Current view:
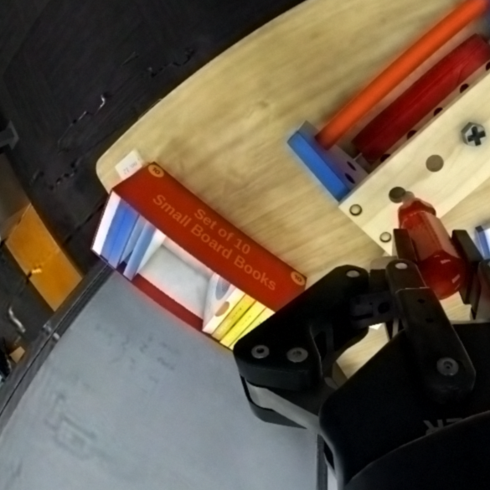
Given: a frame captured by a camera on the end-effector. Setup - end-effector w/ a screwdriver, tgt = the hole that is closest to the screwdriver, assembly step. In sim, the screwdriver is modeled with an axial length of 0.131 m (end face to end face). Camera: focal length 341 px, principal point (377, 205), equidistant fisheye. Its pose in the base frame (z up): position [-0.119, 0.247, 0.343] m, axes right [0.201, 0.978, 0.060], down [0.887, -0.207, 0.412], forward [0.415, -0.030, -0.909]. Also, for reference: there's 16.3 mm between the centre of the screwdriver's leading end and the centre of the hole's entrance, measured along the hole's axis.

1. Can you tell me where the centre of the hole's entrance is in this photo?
(397, 195)
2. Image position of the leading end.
(406, 193)
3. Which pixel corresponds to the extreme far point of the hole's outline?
(400, 202)
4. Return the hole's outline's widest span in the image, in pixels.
18
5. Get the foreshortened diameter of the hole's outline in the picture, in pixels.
16
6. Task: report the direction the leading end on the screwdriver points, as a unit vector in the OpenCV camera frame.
[-0.04, -0.31, 0.95]
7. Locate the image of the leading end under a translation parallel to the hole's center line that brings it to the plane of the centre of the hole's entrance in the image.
(403, 185)
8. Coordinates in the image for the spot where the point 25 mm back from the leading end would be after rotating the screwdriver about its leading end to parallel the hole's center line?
(410, 206)
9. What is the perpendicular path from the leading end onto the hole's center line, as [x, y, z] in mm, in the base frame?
[7.2, -6.1, 0.0]
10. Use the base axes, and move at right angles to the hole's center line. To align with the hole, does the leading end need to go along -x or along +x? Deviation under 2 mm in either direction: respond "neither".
+x
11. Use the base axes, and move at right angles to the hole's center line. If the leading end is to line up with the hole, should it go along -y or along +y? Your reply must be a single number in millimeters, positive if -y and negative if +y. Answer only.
+6.1
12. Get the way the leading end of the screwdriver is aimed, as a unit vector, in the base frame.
[0.11, 0.00, -0.99]
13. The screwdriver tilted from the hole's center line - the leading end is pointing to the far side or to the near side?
far side
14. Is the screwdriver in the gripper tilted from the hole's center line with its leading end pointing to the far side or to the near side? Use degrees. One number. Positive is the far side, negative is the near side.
+6
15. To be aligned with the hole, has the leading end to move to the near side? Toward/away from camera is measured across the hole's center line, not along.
no
